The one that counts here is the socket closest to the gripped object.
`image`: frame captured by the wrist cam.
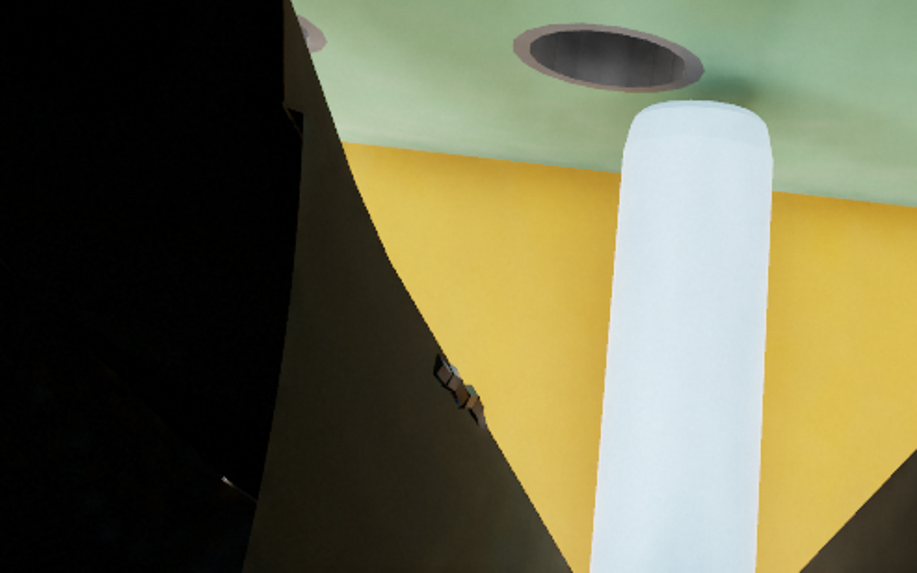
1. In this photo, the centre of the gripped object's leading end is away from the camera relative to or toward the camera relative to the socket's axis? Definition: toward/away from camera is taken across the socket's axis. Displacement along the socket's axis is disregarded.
away
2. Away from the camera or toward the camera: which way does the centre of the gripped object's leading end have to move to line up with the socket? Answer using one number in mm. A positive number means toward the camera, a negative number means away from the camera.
2.0
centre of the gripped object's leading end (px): (700, 117)
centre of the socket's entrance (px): (607, 60)
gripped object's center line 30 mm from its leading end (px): (679, 455)
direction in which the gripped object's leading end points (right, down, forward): [0.08, -0.97, 0.21]
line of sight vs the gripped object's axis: 73°
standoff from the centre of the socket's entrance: 3.7 mm
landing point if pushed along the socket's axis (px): (704, 80)
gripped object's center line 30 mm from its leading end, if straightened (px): (660, 453)
